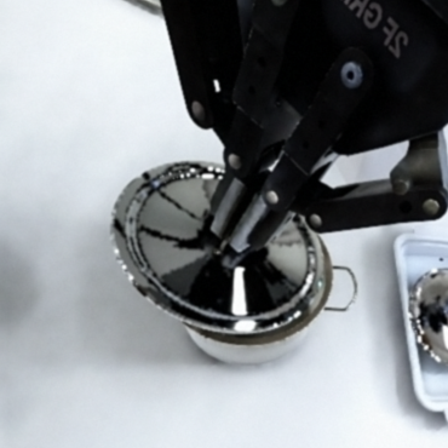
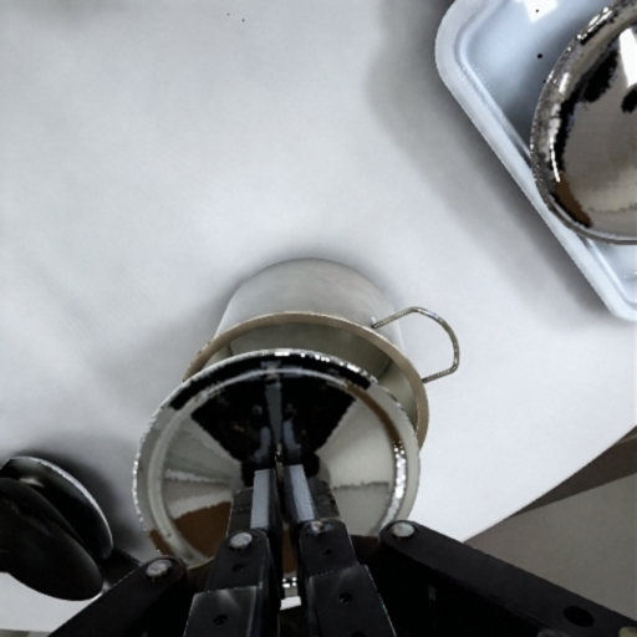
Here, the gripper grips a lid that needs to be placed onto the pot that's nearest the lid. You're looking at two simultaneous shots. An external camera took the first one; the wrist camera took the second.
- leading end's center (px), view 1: (233, 243)
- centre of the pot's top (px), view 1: (251, 266)
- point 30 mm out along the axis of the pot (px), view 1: (251, 238)
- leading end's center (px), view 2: (281, 480)
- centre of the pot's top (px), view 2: (303, 423)
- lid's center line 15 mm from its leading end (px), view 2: (283, 508)
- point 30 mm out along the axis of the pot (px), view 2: (297, 482)
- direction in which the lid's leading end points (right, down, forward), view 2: [-0.12, -0.28, 0.95]
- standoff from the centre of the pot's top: 23.6 mm
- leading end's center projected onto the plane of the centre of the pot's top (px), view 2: (287, 435)
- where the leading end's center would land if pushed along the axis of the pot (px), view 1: (235, 265)
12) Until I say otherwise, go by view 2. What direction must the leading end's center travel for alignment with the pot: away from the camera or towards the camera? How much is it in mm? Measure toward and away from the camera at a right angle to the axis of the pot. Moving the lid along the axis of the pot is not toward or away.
towards, 6.9 mm
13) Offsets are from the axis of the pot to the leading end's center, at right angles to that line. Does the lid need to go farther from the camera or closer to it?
Closer to the camera, by 6.9 mm.
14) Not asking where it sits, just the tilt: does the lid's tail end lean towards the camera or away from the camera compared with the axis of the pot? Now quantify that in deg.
towards, 13°
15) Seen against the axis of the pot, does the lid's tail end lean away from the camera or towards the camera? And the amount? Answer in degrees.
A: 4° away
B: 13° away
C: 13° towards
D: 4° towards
C
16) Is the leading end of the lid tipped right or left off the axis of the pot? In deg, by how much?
left, 7°
